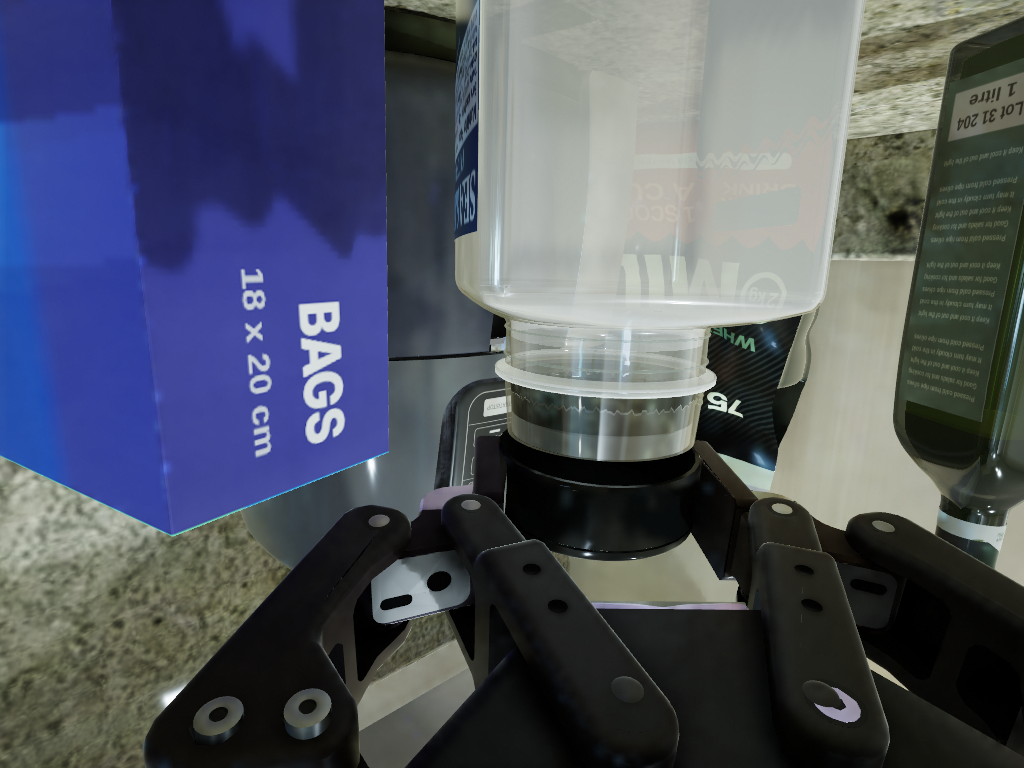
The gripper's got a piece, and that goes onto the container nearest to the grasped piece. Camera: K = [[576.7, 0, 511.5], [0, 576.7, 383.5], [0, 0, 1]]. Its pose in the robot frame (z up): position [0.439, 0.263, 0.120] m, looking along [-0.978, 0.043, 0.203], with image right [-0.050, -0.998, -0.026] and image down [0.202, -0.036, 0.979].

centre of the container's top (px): [599, 431]
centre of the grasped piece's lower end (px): [597, 444]
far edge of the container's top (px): [600, 408]
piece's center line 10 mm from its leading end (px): [594, 478]
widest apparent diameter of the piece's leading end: 205 px
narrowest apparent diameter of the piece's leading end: 73 px
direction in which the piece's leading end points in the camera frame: [0.04, -0.96, -0.26]
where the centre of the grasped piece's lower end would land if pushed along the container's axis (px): [598, 427]
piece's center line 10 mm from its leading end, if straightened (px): [595, 479]
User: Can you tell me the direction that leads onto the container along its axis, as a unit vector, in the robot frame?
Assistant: [0.00, 0.00, -1.00]
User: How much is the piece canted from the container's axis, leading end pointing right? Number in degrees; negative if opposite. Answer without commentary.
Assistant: 1
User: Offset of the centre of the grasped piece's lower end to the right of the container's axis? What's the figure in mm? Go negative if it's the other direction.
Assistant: 0
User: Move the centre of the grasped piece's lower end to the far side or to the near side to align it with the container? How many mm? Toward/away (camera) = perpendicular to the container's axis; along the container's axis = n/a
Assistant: 4 mm to the near side
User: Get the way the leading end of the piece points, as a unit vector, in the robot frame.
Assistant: [0.06, -0.02, -1.00]
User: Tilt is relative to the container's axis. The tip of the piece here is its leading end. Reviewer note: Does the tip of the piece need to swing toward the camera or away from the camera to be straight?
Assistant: The tip needs to swing 3° away from the camera.
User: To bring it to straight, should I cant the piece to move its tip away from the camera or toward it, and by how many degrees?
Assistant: Tip away from the camera, 3°
